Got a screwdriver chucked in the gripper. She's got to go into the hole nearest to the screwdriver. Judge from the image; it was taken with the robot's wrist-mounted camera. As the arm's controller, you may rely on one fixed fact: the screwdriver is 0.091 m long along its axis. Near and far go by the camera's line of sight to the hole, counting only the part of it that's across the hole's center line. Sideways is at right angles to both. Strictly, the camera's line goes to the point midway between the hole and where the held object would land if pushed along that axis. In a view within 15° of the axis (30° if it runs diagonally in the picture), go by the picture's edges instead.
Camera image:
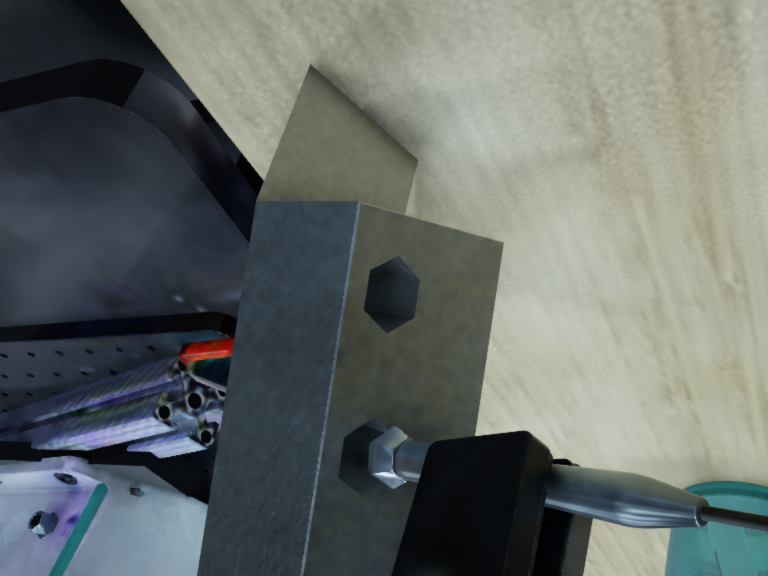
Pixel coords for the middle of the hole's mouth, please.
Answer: (368, 456)
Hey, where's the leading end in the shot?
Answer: (383, 455)
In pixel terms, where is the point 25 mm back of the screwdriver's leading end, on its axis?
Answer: (471, 471)
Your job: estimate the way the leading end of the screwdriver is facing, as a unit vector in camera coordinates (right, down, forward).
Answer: [-0.62, 0.06, 0.78]
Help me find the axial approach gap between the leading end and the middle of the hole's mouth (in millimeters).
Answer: 7
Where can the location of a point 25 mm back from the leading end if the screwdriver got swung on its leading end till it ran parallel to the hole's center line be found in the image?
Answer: (479, 490)
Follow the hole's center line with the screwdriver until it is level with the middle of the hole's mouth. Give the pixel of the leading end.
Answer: (361, 447)
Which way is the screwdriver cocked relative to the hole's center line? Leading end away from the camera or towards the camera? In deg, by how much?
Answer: 8° away
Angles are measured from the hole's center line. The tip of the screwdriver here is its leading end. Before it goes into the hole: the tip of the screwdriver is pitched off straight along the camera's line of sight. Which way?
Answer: Away from the lens
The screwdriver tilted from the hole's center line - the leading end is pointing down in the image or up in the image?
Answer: Down
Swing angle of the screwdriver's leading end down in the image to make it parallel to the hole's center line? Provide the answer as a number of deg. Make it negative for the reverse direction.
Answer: -6
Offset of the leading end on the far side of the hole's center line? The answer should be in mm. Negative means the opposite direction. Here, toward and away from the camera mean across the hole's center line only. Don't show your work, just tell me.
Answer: -3
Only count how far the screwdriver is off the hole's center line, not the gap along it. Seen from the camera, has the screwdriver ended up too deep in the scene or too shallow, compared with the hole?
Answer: Too shallow
